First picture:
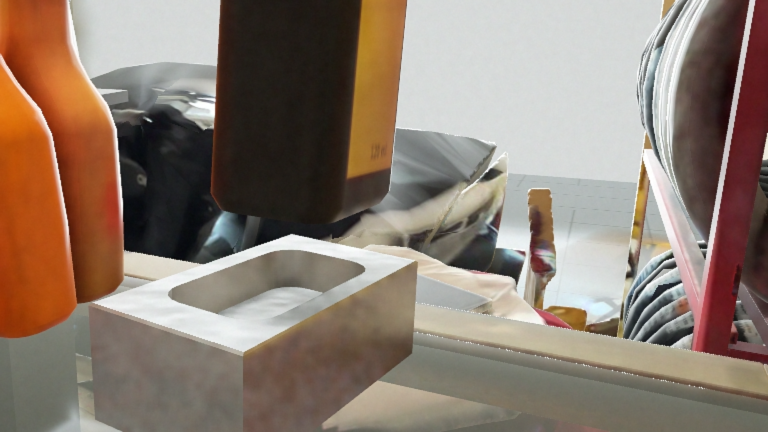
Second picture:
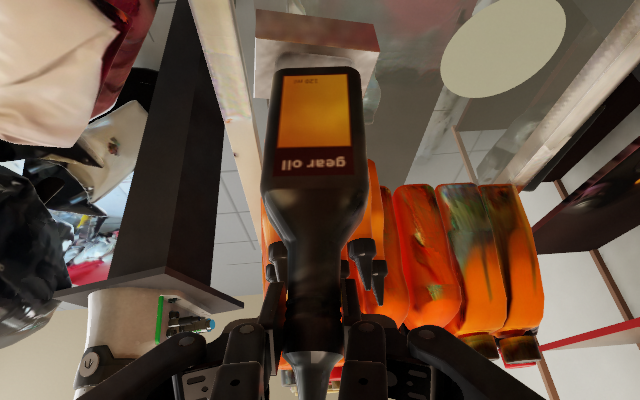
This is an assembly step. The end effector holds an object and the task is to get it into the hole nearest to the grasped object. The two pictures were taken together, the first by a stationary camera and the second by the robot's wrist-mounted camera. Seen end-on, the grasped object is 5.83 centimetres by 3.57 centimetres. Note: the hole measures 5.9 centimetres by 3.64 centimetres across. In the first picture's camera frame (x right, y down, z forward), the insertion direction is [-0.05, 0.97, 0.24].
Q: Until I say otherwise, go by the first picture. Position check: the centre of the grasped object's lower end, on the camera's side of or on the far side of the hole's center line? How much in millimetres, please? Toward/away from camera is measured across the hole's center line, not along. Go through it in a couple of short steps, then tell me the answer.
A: The first picture: leading end at (307, 204), hole at (273, 279)
The second picture: leading end at (316, 86), hole at (314, 75)
Let g be the gap along the axis, d the offset away from the first picture's camera, and s the offset to the right in the first picture
s ≈ 9.2 mm
In the first picture it looks 20.9 mm out along the axis: 0.94 g + 0.33 d - 0.01 s = 20.9
In the second picture it looks 1.1 mm across the axis (right is positive): -0.92 d - 0.39 s = 1.1
Solving: g = 24.1 mm, d = -5.1 mm
So: 5.1 mm to the camera's side

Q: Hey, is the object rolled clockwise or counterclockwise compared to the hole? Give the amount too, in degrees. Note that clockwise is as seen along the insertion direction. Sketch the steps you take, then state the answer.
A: Across its leading end, its midline runs from (254, 197) to (362, 212)
Matched to the hole, that would run from (261, 195) to (356, 214)
So it's rolled about 13° counterclockwise
So: 13 deg counterclockwise

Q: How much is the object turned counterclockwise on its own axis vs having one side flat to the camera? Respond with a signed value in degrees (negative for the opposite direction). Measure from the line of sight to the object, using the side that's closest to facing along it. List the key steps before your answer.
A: Across its leading end, its midline runs from (254, 197) to (362, 212)
Square to the camera, that would run from (248, 200) to (365, 209)
So it's rolled about 22° clockwise
So: -22

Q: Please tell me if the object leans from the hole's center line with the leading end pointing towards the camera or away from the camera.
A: Towards

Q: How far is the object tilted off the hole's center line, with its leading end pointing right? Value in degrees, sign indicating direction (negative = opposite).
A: -3

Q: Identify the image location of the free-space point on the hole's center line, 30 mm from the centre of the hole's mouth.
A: (274, 179)

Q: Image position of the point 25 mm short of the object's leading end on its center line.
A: (314, 115)

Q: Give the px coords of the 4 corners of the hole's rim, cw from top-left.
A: (152, 294), (285, 246), (377, 266), (257, 326)

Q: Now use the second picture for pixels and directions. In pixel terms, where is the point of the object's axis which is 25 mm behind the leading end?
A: (316, 112)

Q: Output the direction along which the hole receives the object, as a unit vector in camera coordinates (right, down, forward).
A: [-0.08, -0.85, 0.53]

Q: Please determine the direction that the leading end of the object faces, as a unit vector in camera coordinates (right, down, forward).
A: [0.01, -0.84, 0.54]

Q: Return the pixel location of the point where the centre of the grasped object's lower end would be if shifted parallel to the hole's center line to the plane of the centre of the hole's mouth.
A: (314, 63)

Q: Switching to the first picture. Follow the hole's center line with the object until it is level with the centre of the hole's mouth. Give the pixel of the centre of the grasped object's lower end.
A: (305, 285)

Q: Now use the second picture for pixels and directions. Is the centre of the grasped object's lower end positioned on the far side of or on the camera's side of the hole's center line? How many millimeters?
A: 10.5 mm to the camera's side

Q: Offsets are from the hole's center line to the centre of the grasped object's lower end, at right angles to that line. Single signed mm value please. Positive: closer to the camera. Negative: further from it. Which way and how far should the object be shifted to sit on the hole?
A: -10.5
